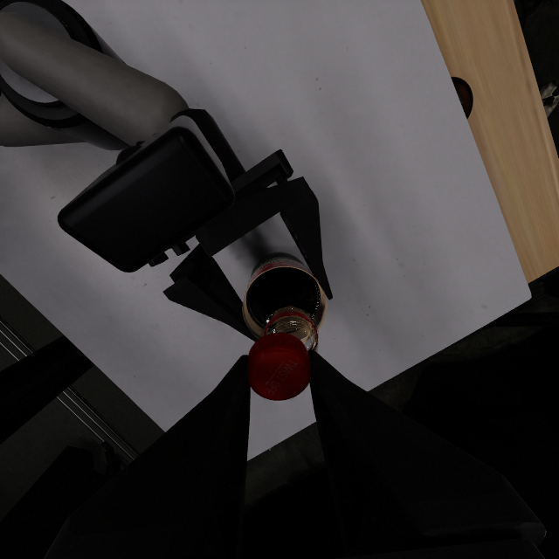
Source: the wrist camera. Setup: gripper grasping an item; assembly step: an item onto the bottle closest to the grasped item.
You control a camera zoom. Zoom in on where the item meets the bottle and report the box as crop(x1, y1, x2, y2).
crop(200, 290, 360, 450)
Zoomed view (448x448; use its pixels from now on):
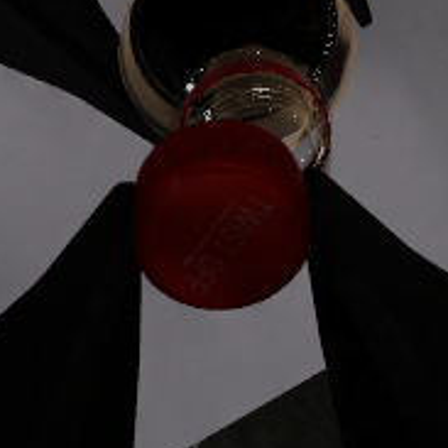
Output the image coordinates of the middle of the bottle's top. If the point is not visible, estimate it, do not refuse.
(260, 172)
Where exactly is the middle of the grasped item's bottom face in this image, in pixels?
(219, 193)
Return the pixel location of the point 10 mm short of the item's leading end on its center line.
(222, 231)
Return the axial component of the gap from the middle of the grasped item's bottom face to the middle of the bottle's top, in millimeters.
1.2 mm
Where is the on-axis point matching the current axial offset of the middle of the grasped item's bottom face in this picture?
(261, 176)
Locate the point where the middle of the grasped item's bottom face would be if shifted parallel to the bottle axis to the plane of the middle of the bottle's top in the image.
(219, 188)
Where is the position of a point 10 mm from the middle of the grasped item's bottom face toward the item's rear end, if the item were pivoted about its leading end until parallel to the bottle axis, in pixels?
(222, 229)
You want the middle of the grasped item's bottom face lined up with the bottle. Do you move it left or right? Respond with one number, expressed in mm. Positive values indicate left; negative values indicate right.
-7.6
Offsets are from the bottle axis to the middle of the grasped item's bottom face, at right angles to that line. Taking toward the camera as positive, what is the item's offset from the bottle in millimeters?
-2.2 mm
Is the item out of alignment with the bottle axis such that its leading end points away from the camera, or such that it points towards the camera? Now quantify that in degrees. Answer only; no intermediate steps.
Towards, 2.3 degrees
